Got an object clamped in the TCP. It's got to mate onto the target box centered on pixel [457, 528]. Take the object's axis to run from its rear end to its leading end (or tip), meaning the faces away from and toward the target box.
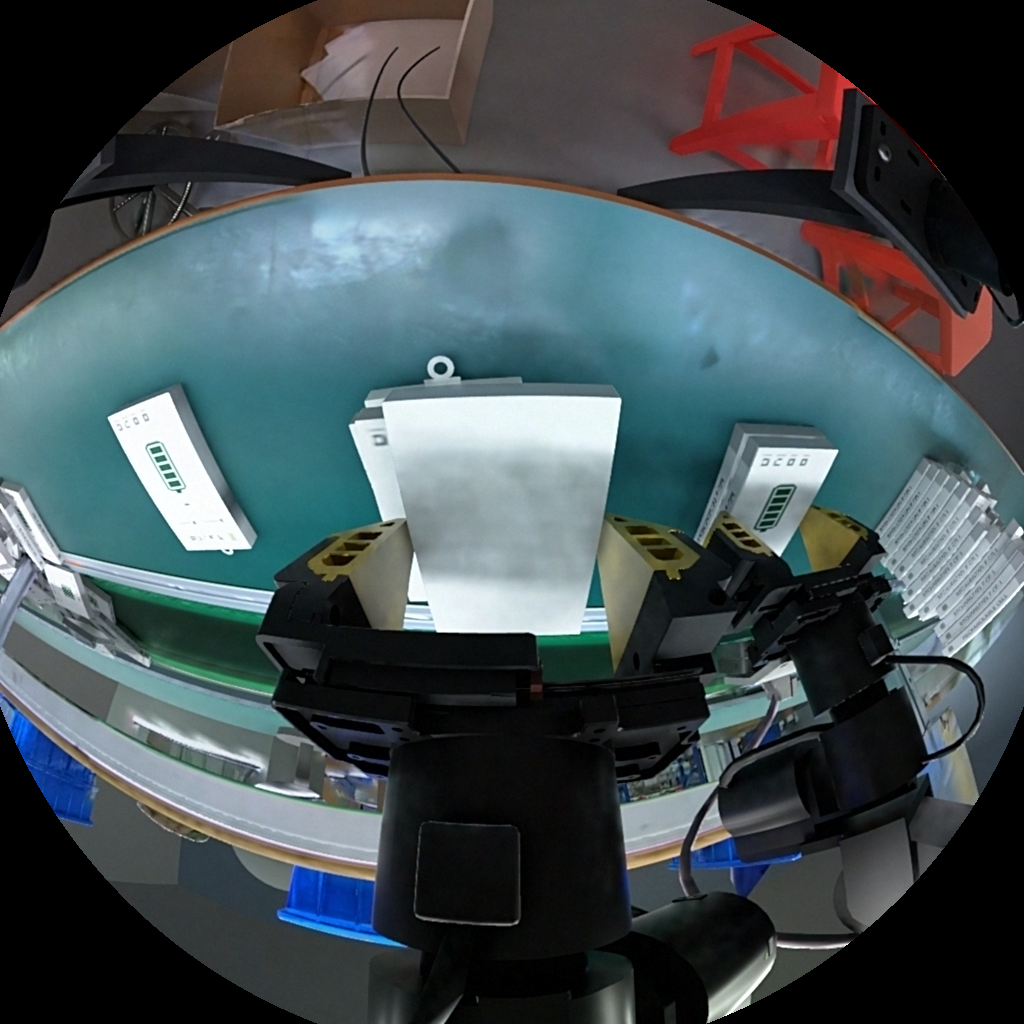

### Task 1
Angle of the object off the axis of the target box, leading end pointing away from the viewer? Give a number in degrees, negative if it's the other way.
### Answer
4
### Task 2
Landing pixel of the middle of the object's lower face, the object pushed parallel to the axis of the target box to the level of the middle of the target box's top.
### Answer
(503, 497)
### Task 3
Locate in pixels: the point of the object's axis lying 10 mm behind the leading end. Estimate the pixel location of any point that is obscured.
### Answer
(505, 544)
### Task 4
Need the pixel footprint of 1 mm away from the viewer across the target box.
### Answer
1.4
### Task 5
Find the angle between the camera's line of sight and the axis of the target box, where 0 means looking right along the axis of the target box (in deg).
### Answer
45
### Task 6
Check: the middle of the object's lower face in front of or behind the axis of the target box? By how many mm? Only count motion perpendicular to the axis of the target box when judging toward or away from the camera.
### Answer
21.7 mm in front
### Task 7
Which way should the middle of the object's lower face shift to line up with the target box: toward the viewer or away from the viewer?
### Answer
Away
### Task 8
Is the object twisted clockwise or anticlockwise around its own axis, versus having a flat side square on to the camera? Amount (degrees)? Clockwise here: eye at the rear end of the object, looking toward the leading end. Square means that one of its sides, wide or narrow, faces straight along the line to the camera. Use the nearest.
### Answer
3° anticlockwise
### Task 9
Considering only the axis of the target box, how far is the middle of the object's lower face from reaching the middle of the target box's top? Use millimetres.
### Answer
21.3 mm
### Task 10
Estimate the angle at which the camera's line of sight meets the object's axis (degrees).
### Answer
41
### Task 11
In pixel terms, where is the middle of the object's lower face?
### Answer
(505, 528)
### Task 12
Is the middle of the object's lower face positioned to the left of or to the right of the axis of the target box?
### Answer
Right
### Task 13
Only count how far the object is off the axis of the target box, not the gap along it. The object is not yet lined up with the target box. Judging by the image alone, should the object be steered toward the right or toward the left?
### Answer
Toward the left
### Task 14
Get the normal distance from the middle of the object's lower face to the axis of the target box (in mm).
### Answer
31.4
